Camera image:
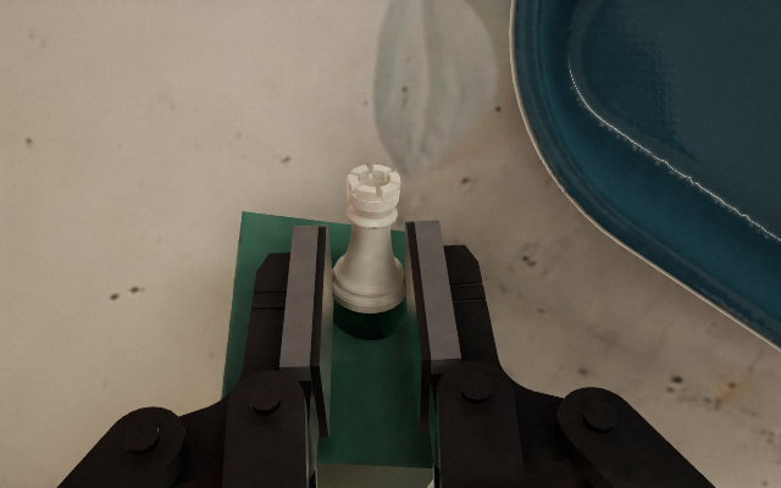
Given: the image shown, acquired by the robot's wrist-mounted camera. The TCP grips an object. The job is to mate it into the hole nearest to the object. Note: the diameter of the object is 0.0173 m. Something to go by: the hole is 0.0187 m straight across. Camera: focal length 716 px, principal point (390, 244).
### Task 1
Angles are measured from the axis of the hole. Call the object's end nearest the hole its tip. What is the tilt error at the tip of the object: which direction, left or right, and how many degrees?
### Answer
Right, 13°

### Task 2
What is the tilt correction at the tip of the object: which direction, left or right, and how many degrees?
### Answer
Left, 13°

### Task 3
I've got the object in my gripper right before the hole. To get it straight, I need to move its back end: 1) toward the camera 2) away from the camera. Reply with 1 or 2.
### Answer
1

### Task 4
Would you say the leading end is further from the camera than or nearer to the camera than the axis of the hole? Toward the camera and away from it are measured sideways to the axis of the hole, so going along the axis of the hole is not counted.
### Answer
nearer

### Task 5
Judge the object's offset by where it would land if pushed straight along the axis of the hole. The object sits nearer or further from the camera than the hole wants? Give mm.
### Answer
Nearer, 3 mm.

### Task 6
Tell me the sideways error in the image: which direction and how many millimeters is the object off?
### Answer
Left, 1 mm

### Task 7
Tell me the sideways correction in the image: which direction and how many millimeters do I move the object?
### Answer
Right, 1 mm

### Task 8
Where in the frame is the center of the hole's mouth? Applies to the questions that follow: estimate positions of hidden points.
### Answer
(365, 305)

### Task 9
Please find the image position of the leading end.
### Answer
(368, 288)

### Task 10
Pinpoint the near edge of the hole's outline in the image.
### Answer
(354, 337)

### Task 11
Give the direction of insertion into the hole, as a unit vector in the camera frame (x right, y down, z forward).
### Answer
[-0.24, 0.63, 0.74]

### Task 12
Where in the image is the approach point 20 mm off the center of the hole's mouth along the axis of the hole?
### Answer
(385, 252)

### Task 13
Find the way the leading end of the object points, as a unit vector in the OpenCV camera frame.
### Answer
[-0.06, 0.79, 0.60]

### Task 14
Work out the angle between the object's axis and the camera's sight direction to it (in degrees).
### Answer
49°

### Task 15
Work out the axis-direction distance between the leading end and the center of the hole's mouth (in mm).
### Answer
10 mm

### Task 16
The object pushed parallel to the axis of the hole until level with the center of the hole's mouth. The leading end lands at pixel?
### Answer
(359, 313)
